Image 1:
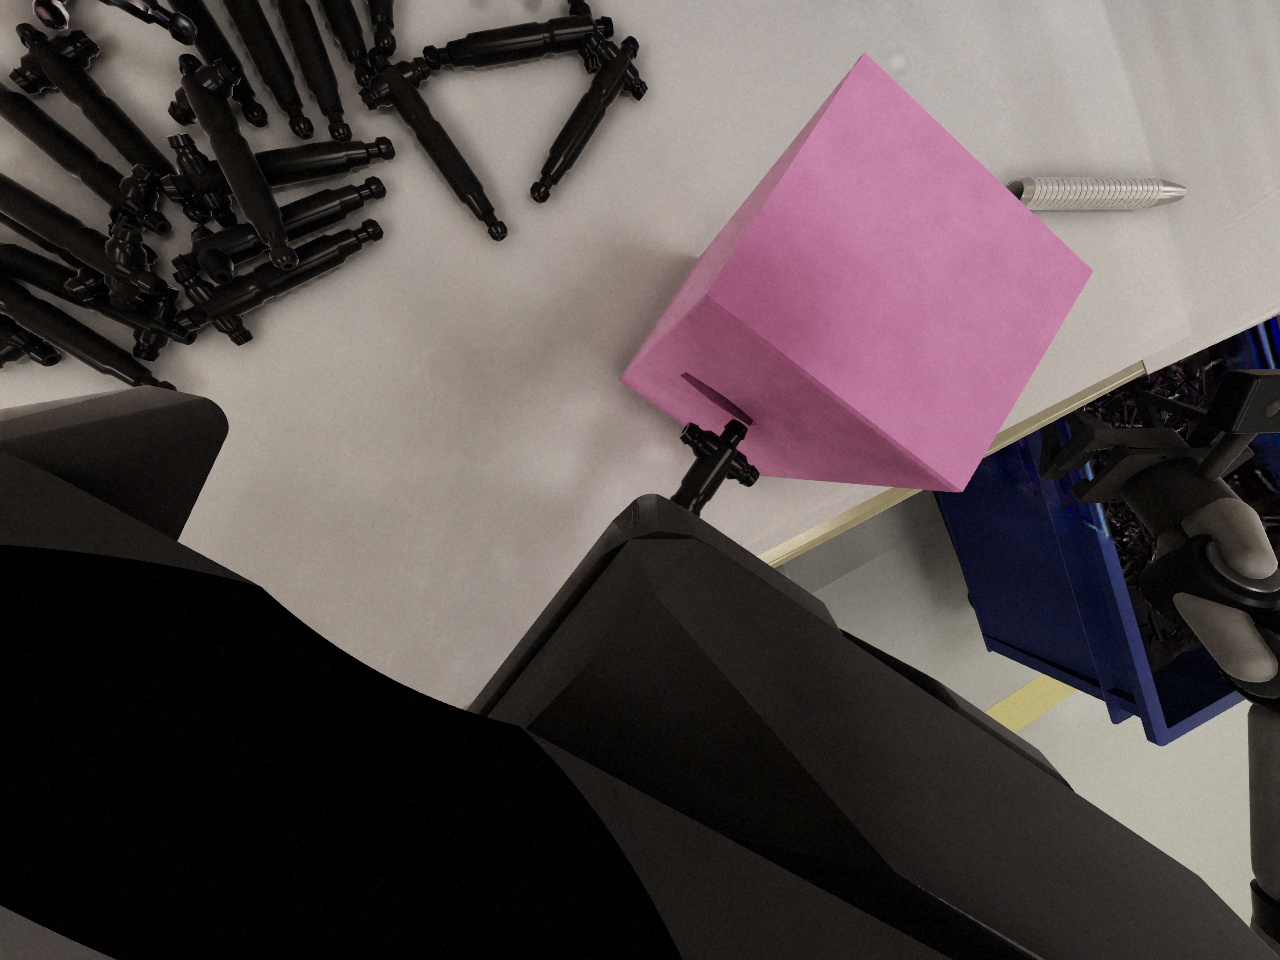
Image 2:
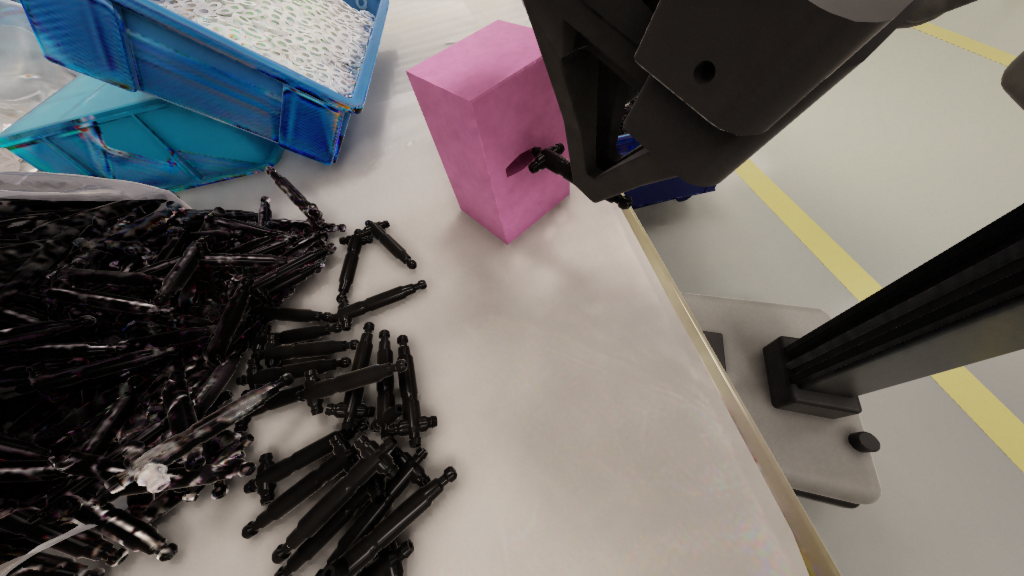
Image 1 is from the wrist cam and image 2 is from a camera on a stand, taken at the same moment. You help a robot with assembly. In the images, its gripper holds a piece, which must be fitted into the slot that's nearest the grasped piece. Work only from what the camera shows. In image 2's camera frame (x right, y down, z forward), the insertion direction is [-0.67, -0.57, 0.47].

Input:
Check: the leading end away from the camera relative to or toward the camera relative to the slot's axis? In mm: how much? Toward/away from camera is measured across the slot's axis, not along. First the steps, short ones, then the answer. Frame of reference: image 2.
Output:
Image 2: leading end at (534,151), slot at (521,161)
Image 1: leading end at (739,424), slot at (719,400)
Let g be the gap along the axis, d the offset away from image 2's camera, and s the offset downward in image 2
s ≈ -7.4 mm
In image 2 it looks 3.3 mm out along the axis: 0.77 g + 0.63 d + 0.02 s = 3.3
In image 1 it looks 2.3 mm out along the axis: 0.96 g + 0.25 d + 0.13 s = 2.3
Solving: g = 2.9 mm, d = 1.9 mm
=> 1.9 mm away
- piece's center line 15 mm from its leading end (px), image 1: (705,476)
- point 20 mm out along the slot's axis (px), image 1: (675,468)
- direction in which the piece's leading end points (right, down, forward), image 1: [0.56, -0.83, 0.04]
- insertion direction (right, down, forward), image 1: [0.54, -0.84, 0.07]
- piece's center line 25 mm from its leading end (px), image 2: (571,172)
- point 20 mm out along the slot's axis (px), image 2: (549,177)
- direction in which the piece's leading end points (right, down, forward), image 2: [-0.67, -0.59, 0.45]
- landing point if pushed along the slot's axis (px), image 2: (530,148)
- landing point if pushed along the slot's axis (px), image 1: (746,414)
